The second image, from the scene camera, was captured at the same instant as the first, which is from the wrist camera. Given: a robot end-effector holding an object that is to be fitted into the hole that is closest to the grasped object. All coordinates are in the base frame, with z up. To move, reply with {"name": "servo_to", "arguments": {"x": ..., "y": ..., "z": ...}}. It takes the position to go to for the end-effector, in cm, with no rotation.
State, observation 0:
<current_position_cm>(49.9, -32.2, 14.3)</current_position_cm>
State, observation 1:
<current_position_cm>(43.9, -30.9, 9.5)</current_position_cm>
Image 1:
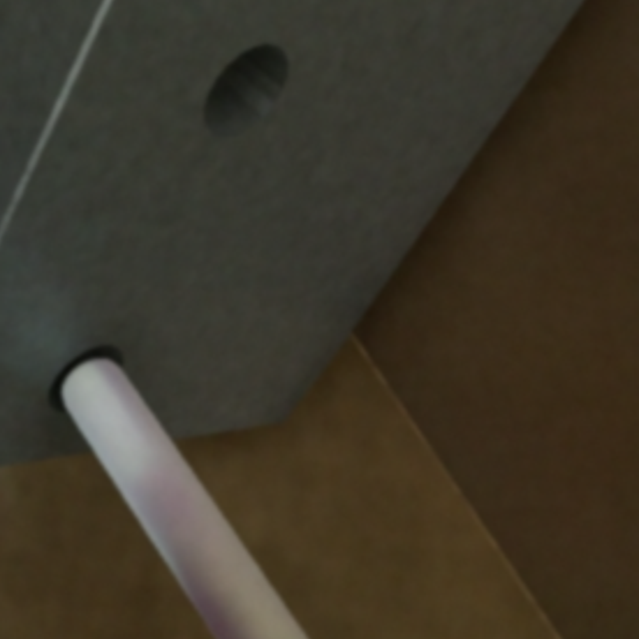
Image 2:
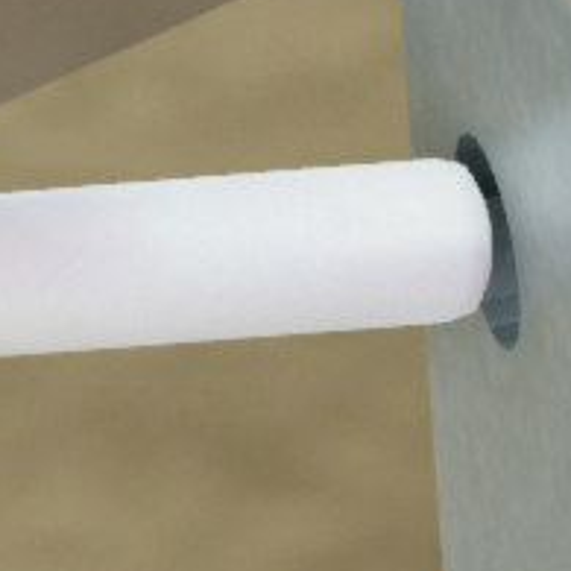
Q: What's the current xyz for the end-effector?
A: (43.9, -30.9, 9.5)
